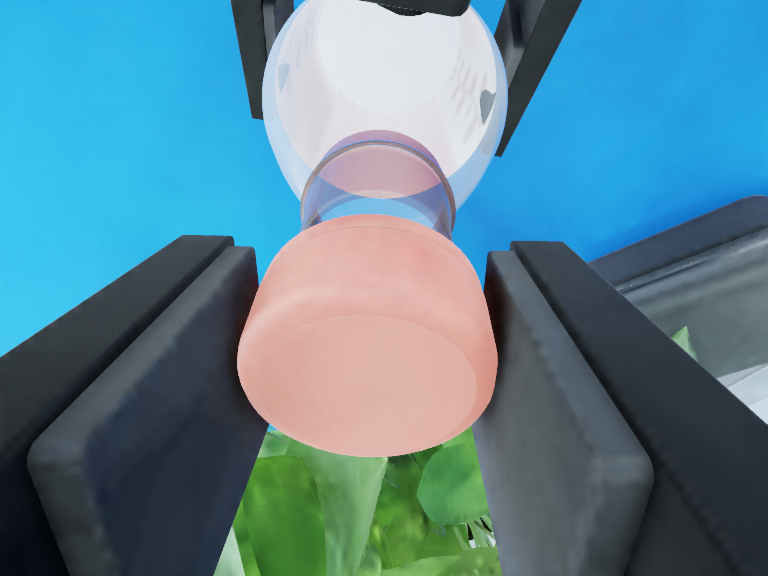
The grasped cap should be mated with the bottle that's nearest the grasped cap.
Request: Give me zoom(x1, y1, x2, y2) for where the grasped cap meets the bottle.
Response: zoom(170, 80, 580, 490)
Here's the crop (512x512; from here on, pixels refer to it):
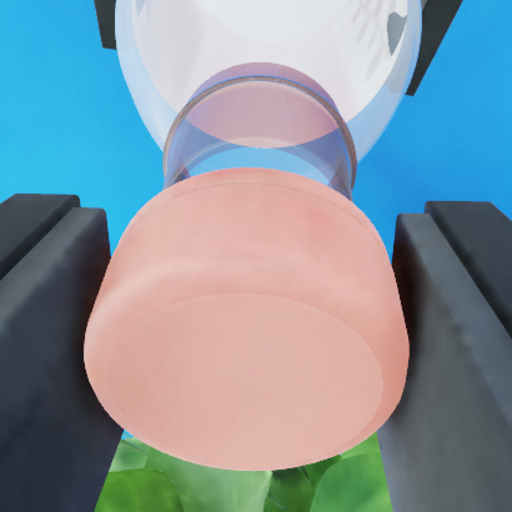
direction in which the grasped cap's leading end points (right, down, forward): [0.02, -0.64, 0.77]
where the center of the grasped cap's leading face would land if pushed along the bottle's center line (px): x=257, y=213
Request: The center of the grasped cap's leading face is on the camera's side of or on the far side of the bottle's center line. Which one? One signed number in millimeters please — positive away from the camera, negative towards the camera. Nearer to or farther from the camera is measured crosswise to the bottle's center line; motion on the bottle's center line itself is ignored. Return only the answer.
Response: -1.8
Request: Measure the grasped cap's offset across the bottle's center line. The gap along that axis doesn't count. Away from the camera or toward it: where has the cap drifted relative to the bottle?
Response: Toward it
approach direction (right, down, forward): [0.03, -0.62, 0.78]
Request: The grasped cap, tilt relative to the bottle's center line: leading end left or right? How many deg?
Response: left, 0.3°
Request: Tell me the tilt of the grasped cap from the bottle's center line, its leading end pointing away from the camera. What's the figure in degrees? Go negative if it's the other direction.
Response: -1.3
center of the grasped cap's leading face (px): x=252, y=281
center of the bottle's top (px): x=256, y=225
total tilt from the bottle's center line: 1.3°
